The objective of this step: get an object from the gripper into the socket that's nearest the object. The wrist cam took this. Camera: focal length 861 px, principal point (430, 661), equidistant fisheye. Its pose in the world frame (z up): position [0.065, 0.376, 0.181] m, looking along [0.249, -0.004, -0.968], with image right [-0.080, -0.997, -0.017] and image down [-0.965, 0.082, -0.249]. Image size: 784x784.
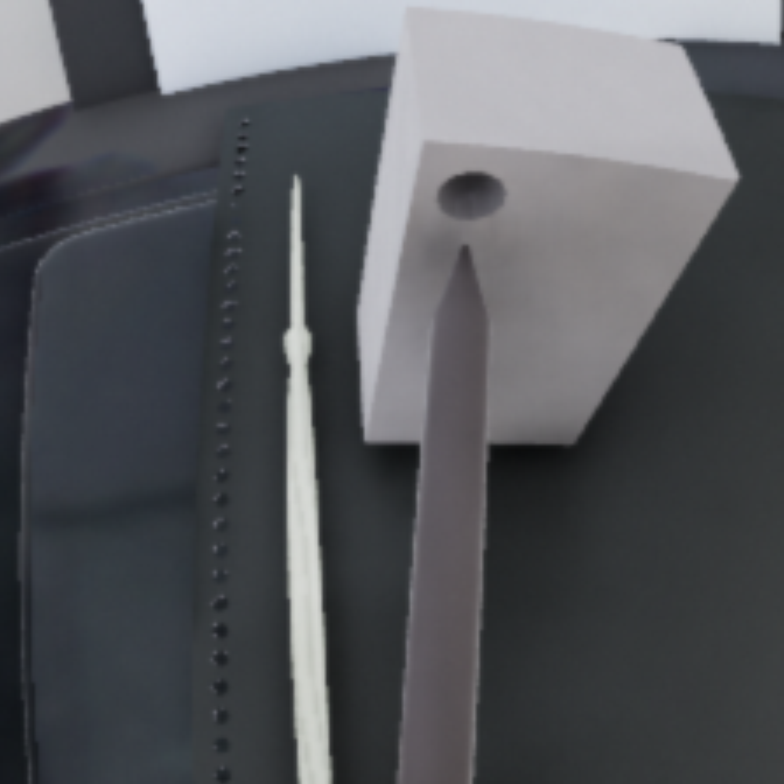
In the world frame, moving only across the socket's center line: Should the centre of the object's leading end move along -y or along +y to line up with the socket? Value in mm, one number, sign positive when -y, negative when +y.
1

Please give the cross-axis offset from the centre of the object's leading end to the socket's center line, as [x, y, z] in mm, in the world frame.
[0.0, -0.9, 8.7]

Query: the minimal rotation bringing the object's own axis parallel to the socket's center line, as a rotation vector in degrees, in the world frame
[0, 0, 8]

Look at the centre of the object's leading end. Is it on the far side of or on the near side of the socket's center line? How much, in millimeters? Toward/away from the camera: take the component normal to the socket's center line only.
9 mm to the far side

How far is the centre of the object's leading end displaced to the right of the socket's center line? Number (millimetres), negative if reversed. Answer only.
-2

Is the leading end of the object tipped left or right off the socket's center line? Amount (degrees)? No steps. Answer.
8° right

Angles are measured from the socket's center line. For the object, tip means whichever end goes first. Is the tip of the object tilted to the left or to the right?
The tip is tilted to the right.

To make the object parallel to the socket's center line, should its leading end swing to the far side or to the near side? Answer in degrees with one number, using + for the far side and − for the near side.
-1

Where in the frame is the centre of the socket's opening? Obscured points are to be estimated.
(471, 196)

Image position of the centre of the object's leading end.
(465, 245)

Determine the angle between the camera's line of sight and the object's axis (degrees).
48

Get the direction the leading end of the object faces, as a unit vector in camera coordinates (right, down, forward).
[0.06, -0.97, 0.25]

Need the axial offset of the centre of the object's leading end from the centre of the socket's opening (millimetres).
2

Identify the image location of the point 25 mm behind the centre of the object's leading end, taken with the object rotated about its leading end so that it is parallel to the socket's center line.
(484, 384)

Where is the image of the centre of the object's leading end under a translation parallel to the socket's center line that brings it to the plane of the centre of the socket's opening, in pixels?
(464, 237)
